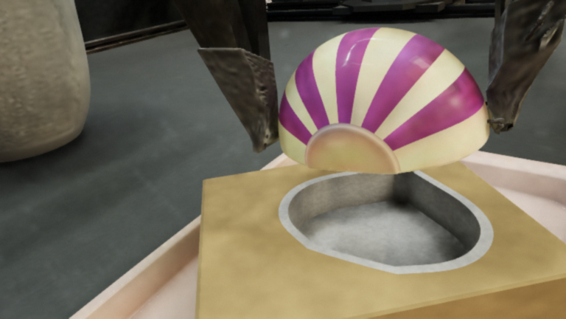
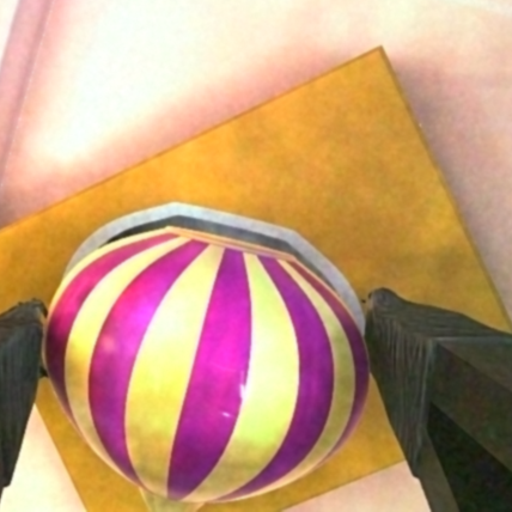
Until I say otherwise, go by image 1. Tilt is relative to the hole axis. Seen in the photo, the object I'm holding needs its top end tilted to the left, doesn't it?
No
